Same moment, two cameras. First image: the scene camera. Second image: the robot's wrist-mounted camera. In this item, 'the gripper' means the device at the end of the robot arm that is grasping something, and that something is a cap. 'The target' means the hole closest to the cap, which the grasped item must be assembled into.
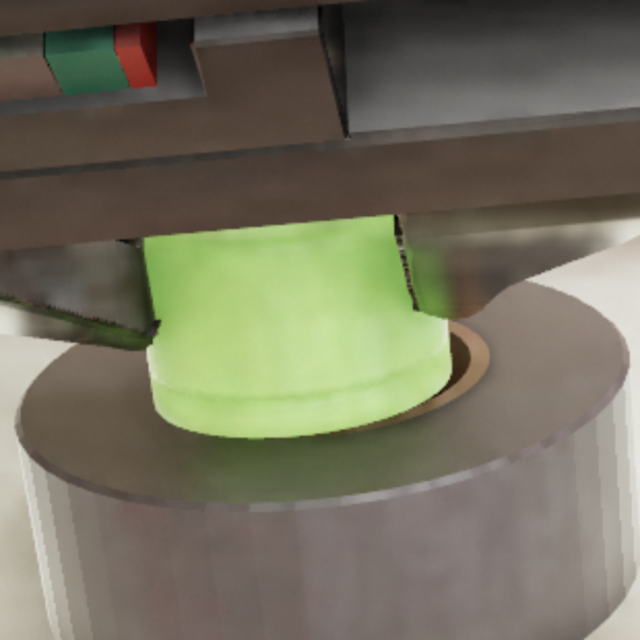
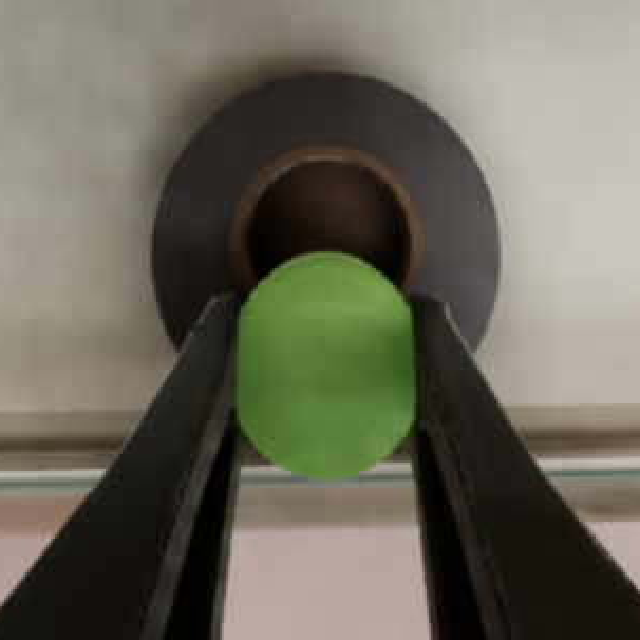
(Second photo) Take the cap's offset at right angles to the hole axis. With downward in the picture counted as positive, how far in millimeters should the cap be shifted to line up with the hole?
-16.1 mm

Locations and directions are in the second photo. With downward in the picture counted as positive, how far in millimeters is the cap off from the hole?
+16.1 mm

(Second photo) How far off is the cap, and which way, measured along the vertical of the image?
16.1 mm toward the bottom

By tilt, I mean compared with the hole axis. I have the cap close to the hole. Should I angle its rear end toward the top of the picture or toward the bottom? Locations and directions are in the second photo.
Bottom

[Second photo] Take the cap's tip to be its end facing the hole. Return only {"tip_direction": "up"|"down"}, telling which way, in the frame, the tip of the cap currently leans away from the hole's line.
{"tip_direction": "down"}

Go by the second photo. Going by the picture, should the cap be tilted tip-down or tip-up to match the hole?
tip-up
